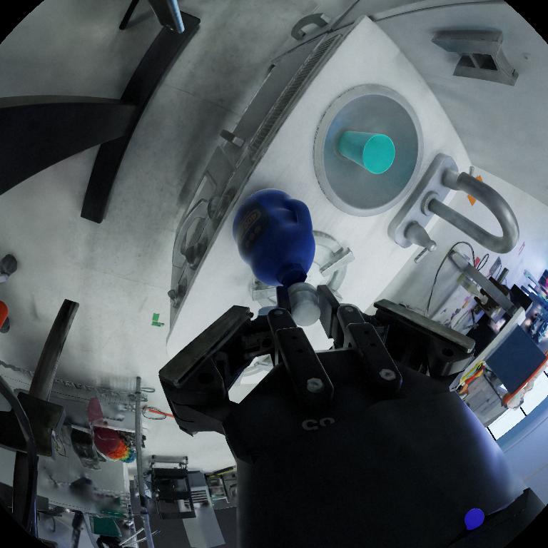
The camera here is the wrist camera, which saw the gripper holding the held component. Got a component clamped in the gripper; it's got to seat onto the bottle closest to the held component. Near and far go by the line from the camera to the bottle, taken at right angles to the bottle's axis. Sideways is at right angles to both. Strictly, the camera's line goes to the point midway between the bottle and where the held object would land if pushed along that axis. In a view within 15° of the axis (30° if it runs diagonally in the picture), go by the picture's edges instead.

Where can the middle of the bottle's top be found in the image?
(294, 279)
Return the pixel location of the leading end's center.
(300, 297)
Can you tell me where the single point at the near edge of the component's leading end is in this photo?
(293, 283)
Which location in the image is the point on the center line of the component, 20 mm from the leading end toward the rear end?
(305, 312)
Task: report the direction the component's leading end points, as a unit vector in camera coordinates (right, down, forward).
[-0.06, -0.40, 0.91]
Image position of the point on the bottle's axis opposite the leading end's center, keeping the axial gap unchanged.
(298, 285)
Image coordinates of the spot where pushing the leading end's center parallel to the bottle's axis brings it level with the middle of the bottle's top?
(297, 290)
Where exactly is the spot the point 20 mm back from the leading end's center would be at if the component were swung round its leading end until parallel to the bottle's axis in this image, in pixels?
(311, 316)
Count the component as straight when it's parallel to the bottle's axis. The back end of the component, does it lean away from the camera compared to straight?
No
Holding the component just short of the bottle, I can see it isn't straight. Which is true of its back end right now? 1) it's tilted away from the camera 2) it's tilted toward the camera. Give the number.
2
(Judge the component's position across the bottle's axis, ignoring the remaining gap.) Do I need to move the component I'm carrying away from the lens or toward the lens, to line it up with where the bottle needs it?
I need to move it toward the lens.
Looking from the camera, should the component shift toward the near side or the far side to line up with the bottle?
Near side
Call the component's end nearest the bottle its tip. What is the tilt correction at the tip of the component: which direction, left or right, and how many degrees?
Left, 5.4°
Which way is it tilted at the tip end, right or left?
right
